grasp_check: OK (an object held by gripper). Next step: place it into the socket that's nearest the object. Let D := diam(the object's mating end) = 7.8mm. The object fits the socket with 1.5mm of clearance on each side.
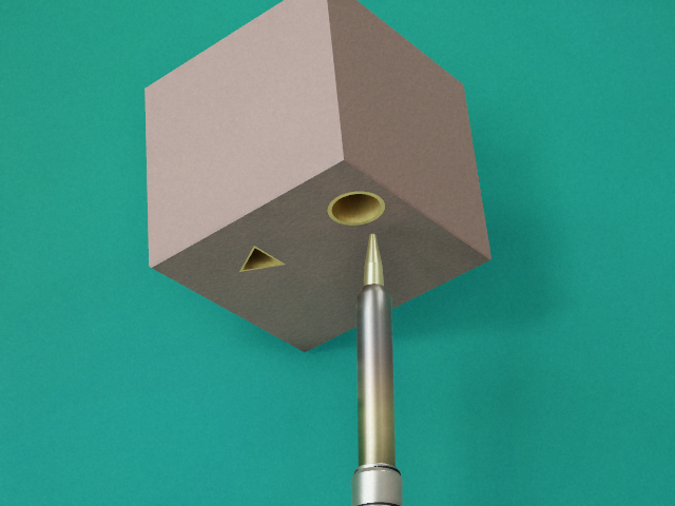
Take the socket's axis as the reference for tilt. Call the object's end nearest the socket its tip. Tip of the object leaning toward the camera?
Yes
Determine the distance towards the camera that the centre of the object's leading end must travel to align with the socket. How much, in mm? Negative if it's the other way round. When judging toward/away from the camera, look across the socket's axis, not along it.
5.4
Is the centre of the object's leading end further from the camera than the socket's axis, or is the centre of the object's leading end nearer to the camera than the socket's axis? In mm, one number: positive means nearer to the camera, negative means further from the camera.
-5.4
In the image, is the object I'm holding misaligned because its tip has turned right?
Yes
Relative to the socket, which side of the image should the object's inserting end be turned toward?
Left
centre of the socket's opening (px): [356, 208]
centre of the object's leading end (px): [372, 233]
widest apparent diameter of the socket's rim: 49 px
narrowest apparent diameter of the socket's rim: 29 px
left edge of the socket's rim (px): [331, 211]
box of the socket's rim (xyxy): [331, 193, 380, 222]
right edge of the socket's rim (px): [380, 205]
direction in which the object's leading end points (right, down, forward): [-0.01, -0.88, 0.47]
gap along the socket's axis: 3.4 mm
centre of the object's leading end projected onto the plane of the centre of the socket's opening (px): [371, 220]
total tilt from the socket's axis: 7.6°
